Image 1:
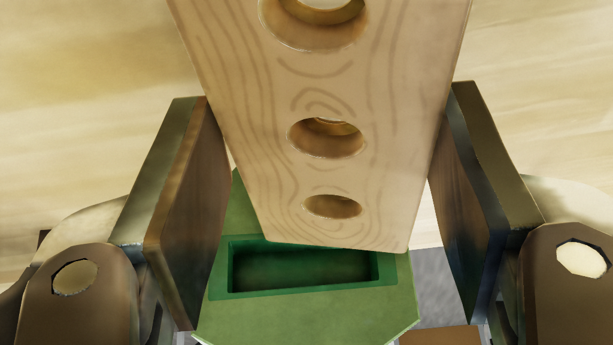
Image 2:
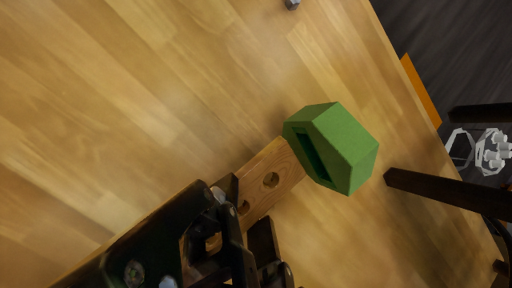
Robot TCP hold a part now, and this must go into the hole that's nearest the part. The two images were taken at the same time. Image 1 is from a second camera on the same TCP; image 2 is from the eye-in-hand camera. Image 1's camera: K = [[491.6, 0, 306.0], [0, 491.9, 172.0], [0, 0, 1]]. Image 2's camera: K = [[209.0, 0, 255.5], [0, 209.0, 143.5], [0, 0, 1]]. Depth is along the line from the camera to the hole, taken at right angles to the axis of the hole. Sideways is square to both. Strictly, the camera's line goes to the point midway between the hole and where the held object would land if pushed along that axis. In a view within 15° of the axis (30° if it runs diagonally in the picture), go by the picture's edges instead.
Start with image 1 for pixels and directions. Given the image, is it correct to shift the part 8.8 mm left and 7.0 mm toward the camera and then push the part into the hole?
Not yet. Tilt the part's rear end 7° right, pivoting on its leading end. Turn it 13° counterclockwise, as seen from its rear end. Then make that move, and guide it straight in.
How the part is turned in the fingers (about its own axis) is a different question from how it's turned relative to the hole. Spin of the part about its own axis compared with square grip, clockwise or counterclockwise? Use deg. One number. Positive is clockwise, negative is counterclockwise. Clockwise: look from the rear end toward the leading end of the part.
+9
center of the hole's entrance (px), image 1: (303, 262)
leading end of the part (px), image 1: (337, 234)
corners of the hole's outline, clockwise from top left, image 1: (227, 241), (373, 233), (380, 283), (227, 292)
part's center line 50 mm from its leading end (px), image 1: (330, 141)
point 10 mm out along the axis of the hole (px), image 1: (303, 252)
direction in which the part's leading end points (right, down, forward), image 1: [0.09, 0.49, 0.87]
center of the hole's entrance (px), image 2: (313, 157)
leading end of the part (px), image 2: (294, 154)
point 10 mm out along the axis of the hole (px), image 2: (304, 164)
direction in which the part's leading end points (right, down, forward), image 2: [0.75, -0.64, 0.16]
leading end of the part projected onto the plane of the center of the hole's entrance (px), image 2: (305, 146)
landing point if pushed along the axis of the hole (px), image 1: (334, 245)
